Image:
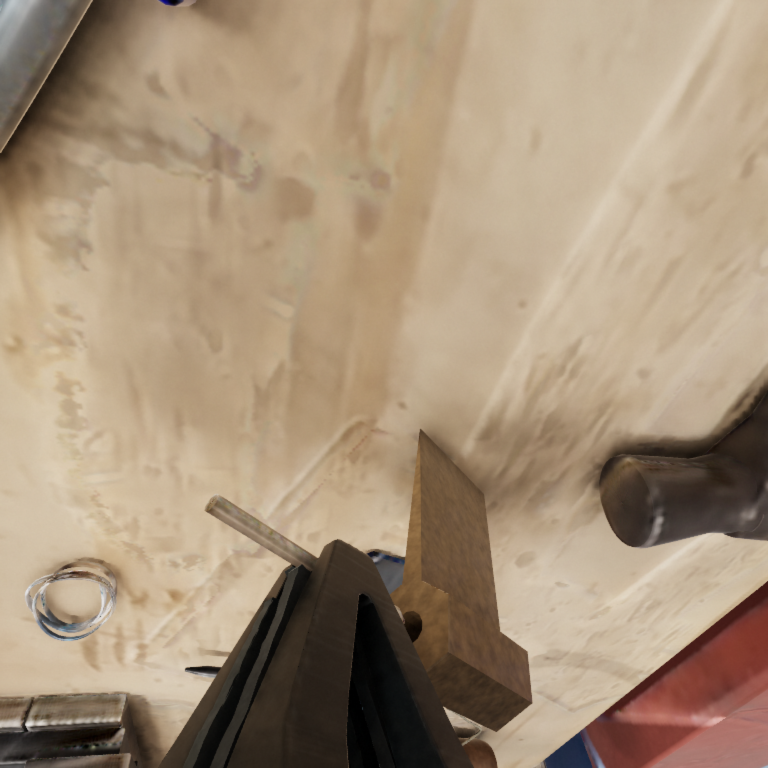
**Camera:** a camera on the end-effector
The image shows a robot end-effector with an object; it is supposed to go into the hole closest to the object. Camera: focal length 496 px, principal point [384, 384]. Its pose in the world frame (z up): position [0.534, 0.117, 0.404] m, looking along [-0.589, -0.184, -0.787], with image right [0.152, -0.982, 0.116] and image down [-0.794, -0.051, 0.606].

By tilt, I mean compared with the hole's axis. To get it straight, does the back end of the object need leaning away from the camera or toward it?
Toward the camera
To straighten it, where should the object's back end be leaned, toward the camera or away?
It should be leaned toward the camera.
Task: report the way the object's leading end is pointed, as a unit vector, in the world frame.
[-0.67, -0.74, 0.08]
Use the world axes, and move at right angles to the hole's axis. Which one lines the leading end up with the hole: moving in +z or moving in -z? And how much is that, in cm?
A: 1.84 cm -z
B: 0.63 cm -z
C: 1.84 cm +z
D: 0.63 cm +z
B
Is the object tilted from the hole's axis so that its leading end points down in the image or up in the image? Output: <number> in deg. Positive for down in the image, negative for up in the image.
0.5
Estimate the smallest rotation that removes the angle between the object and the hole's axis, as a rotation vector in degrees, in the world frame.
[3, -3, -4]
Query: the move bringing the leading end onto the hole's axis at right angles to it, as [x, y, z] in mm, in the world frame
[-4.7, 4.8, -6.3]
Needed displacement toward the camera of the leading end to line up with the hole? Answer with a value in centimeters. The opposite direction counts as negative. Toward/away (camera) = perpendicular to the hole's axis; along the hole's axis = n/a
-0.92
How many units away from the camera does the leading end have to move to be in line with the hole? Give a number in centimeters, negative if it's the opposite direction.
0.92
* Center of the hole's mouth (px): [408, 627]
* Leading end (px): [402, 622]
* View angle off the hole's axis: 38.2 deg
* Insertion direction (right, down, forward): [0.58, 0.60, 0.55]
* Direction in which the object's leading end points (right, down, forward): [0.64, 0.61, 0.47]
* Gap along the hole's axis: 1.41 cm
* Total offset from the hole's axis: 0.92 cm
